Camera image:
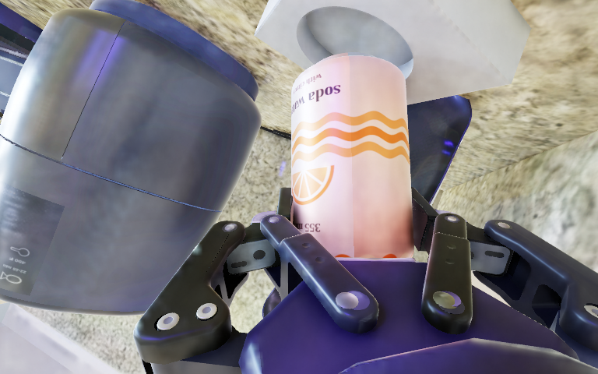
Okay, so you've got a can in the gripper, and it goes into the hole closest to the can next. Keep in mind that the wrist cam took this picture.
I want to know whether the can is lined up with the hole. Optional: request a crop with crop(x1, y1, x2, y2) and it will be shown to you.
crop(190, 0, 530, 340)
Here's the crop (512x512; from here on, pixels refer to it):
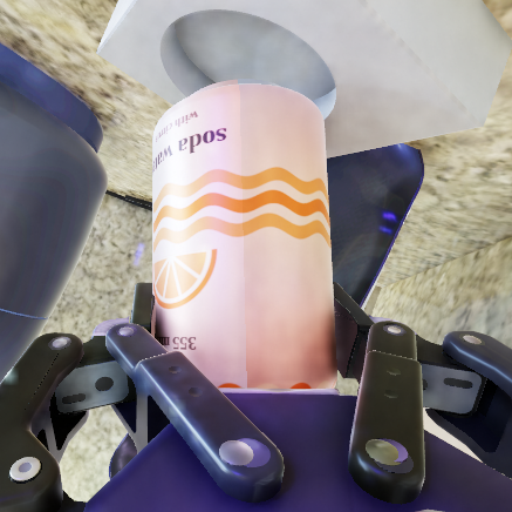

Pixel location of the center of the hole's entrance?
(243, 82)

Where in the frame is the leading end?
(235, 113)

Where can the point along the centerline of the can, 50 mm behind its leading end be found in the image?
(237, 234)

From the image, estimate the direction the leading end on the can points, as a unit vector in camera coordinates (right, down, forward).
[0.00, -0.99, 0.13]

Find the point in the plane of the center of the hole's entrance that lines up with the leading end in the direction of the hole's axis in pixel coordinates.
(244, 90)

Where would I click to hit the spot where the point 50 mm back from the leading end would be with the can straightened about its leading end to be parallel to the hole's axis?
(188, 227)

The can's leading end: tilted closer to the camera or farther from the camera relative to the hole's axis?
farther

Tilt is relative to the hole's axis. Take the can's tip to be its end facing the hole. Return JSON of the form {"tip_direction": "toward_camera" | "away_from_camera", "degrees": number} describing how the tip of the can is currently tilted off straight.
{"tip_direction": "away_from_camera", "degrees": 4}

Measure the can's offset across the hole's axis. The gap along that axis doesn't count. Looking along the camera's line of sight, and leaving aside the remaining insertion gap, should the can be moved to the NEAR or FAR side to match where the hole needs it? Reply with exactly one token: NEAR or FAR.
NEAR

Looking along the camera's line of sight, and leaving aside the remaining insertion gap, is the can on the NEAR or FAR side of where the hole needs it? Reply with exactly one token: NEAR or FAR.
FAR

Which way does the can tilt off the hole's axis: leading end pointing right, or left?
left
